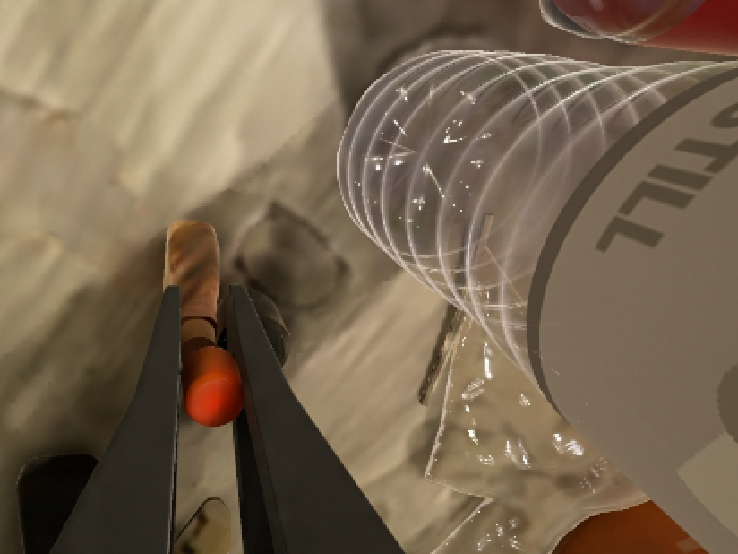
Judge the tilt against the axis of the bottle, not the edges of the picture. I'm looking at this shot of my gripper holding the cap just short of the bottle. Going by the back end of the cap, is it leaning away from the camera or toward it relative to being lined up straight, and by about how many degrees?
Toward the camera, 6°

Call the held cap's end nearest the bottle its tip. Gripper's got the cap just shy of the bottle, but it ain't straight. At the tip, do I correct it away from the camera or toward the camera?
Toward

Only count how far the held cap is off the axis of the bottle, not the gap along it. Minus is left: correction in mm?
-1.8 mm

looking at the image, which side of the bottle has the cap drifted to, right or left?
right

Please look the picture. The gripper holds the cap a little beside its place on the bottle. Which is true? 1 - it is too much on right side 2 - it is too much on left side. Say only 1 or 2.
1

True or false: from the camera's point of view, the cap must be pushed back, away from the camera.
True

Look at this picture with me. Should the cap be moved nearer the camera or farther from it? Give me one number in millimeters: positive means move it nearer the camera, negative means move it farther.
-2.6 mm
